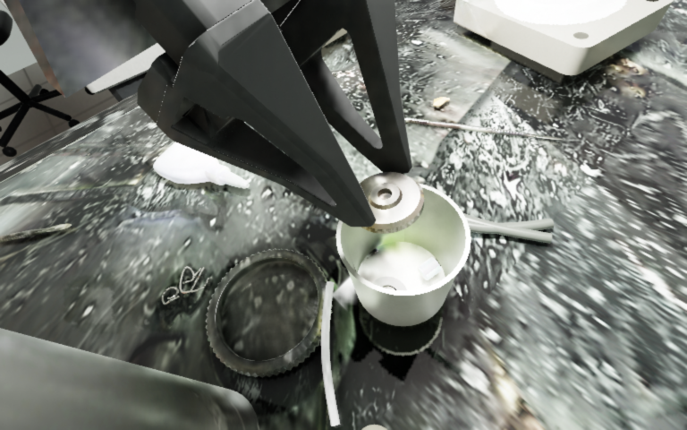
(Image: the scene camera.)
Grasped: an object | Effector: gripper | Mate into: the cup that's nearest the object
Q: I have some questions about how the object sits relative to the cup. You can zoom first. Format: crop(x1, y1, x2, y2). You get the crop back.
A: crop(290, 110, 540, 360)
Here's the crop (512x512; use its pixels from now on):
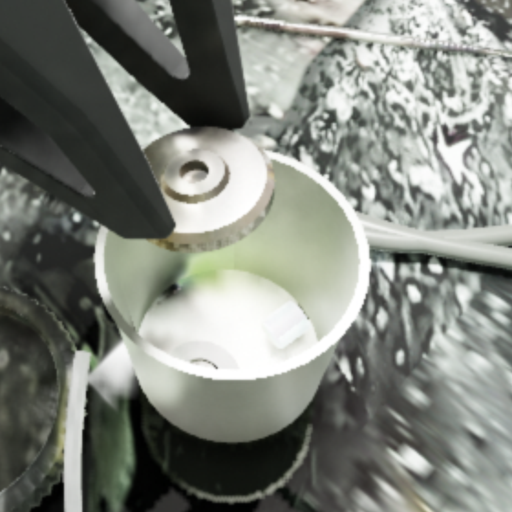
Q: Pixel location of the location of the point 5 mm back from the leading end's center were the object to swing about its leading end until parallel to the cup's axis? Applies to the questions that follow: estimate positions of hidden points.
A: [197, 178]
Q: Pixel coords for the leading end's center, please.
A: [197, 193]
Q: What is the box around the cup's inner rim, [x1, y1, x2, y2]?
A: [103, 153, 359, 369]
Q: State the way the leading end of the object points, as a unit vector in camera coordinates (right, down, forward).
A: [0.21, 0.61, 0.76]
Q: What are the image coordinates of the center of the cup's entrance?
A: [227, 249]
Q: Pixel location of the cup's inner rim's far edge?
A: [224, 152]
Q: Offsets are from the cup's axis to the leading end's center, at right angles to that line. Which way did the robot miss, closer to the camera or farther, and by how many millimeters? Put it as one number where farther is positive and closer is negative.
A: +3.7 mm
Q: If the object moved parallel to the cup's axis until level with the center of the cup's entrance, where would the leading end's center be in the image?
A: [199, 235]
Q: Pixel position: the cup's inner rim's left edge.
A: [103, 250]
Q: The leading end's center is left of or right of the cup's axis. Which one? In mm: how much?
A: 6.0 mm left
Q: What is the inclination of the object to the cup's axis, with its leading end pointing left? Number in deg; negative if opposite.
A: -4.7
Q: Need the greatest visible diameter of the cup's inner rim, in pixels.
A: 257
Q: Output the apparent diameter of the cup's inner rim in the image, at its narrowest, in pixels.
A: 216
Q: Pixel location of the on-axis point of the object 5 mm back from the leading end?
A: [195, 178]
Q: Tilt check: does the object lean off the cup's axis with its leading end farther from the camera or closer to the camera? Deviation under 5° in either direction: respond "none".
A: none
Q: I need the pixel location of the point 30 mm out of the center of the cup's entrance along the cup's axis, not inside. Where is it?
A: [228, 164]
